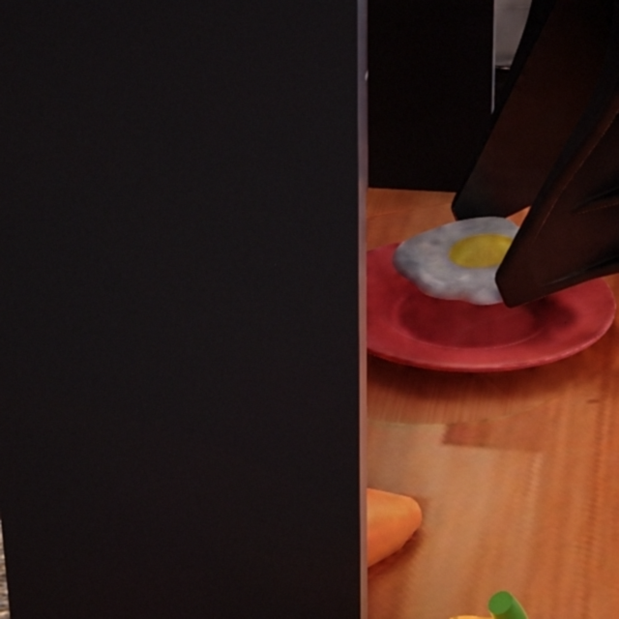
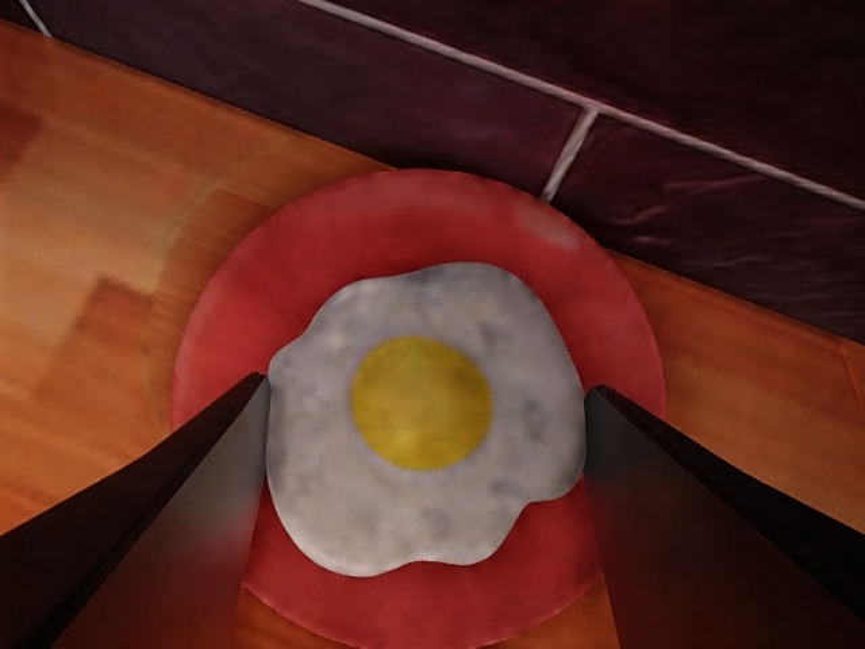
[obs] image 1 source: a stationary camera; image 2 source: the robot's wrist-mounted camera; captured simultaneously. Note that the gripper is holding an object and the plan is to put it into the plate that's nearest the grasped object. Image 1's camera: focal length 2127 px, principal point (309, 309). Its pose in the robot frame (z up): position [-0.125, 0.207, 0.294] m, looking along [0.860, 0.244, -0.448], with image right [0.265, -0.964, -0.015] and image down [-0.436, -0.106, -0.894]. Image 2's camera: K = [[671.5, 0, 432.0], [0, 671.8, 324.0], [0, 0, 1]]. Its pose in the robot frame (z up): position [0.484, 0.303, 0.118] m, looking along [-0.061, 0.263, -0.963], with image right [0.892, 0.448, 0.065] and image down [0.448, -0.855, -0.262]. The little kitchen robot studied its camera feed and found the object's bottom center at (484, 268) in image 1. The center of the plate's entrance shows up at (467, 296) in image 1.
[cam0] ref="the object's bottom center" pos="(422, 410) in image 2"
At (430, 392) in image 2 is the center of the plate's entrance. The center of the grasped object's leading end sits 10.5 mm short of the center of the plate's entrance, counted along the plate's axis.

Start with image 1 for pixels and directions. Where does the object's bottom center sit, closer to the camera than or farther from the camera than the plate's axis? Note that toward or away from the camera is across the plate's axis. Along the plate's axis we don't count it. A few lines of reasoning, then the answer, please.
Bottom at (484, 268), plate at (467, 296)
Gap along the axis ≈ 10.5 mm
Pushed straight in, it lands at (484, 298)
Its miss has a component of 1.0 px closer to the camera
Scale that way ≈ 1.37 px/mm
Offset = 1.0 / 1.37 = 0.7 mm
Final answer: closer
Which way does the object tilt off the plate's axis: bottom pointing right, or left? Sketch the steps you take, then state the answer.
Bottom at (484, 268)
10 mm back along its center line: (483, 240)
If it were straight, that would be at (485, 240)
The difference has a component of 2.4 px left
At about 3.15 px/mm, that's 2.4 / 3.15 = 0.8 mm
Its top leans asin(0.8 / 10) = 5° that way, so its bottom points right
Final answer: right
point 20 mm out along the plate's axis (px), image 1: (468, 240)
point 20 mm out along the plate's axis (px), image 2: (437, 372)
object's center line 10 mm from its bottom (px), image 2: (425, 397)
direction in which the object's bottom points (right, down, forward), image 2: [-0.08, 0.33, 0.94]
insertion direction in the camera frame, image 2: [-0.07, 0.26, 0.96]
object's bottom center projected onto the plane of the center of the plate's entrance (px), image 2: (419, 417)
